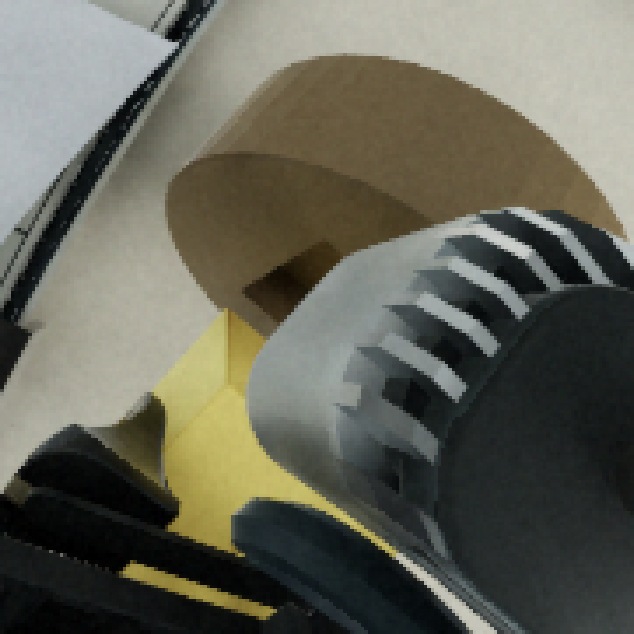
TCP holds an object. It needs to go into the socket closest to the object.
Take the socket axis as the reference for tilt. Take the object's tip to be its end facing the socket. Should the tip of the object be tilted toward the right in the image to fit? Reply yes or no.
no
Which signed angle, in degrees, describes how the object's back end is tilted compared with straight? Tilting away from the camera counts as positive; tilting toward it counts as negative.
+29.0°
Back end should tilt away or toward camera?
toward
